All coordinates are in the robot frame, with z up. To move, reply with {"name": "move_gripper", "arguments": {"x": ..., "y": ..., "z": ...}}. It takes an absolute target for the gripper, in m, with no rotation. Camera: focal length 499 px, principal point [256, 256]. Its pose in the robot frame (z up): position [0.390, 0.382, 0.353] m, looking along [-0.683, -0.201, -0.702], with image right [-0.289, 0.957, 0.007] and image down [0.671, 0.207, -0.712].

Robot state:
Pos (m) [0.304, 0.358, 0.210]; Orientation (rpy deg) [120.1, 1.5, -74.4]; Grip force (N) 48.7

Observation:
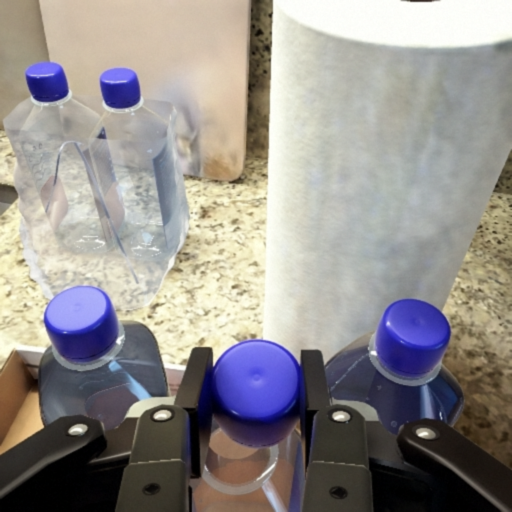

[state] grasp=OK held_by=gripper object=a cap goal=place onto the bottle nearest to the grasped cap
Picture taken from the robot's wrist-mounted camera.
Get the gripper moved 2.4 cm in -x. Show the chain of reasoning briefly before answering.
Now at [0.304, 0.358, 0.210]
Move by [-0.024, 0.000, 0.000]
x: 0.304 - 0.024 = 0.280
y: 0.358 + 0.000 = 0.358
z: 0.210 + 0.000 = 0.210
Answer: {"name": "move_gripper", "arguments": {"x": 0.280, "y": 0.358, "z": 0.210}}

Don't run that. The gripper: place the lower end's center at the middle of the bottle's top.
{"name": "move_gripper", "arguments": {"x": 0.304, "y": 0.350, "z": 0.190}}
